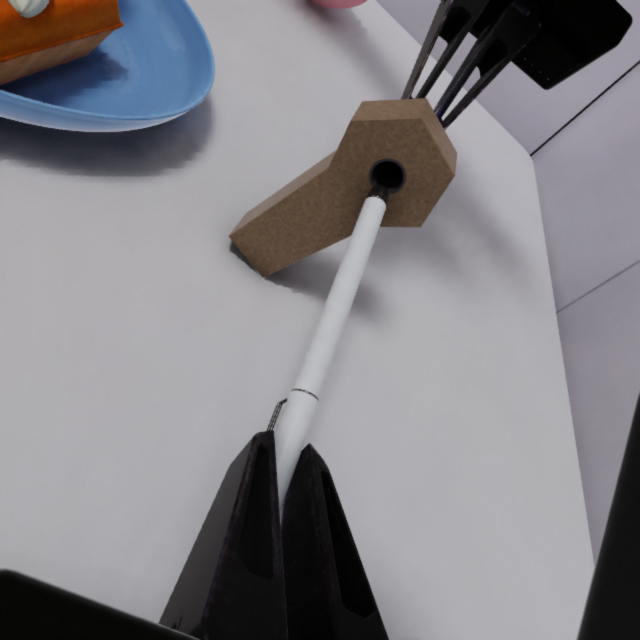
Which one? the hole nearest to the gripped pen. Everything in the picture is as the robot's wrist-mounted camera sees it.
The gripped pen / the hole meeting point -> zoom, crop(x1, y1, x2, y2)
crop(330, 150, 440, 260)
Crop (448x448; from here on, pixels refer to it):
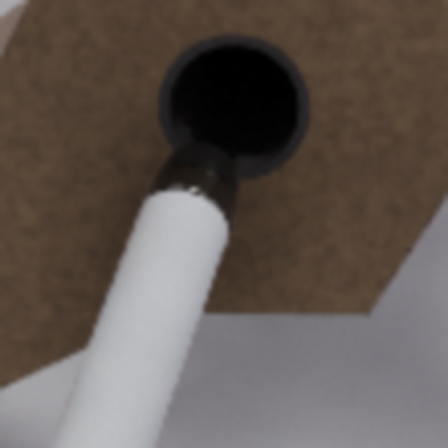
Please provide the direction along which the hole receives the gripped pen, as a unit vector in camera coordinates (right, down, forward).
[0.24, -0.61, 0.76]
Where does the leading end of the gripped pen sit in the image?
[208, 156]
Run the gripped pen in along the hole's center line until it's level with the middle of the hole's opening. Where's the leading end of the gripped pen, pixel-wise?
[216, 135]
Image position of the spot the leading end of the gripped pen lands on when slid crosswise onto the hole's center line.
[226, 130]
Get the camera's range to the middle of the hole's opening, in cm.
21.4 cm
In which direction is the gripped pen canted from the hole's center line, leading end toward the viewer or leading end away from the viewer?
toward
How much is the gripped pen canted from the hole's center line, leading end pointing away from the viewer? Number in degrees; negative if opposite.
-21
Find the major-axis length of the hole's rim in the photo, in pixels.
131 px
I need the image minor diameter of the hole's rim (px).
124 px
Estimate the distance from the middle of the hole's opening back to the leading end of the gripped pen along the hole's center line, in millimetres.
5.0 mm
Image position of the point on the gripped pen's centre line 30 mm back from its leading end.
[122, 391]
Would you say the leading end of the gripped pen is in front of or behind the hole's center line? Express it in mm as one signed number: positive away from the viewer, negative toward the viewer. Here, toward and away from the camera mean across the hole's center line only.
+3.1
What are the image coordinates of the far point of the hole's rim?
[213, 166]
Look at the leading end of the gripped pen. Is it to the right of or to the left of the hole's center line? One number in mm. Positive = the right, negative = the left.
-0.8
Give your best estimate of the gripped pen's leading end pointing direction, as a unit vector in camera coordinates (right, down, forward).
[0.31, -0.82, 0.48]
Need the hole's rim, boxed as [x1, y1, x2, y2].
[169, 45, 298, 170]
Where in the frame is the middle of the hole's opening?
[233, 109]
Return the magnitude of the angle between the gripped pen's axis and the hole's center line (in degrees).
21°
